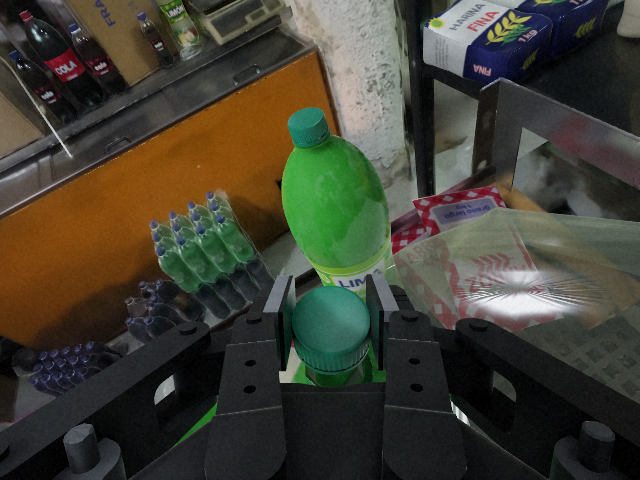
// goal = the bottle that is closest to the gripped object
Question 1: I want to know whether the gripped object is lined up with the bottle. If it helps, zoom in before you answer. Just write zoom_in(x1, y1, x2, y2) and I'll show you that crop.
zoom_in(250, 280, 420, 450)
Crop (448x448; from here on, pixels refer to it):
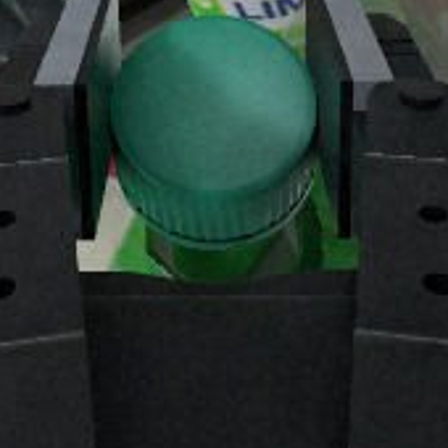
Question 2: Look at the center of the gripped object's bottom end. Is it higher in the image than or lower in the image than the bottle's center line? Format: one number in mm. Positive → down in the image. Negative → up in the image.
-2
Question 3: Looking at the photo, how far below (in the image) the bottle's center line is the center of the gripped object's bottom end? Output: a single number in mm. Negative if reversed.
-2
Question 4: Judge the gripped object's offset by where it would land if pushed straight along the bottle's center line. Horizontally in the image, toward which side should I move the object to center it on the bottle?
The left.
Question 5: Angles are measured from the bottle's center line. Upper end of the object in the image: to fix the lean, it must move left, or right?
left
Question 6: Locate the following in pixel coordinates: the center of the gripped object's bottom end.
(215, 150)
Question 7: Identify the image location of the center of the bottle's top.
(212, 213)
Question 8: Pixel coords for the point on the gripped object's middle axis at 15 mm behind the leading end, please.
(213, 103)
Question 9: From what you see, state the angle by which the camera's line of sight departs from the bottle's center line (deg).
25.0°
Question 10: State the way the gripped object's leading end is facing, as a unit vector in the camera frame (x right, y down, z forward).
[0.04, 0.65, 0.76]
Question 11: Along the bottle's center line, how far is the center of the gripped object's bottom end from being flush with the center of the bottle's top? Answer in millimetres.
19 mm
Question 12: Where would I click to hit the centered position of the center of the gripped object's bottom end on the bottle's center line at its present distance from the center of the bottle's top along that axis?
(182, 168)
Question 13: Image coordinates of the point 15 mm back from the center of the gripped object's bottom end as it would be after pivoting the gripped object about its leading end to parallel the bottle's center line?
(189, 107)
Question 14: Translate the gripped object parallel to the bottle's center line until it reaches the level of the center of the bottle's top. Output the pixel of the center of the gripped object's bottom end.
(242, 196)
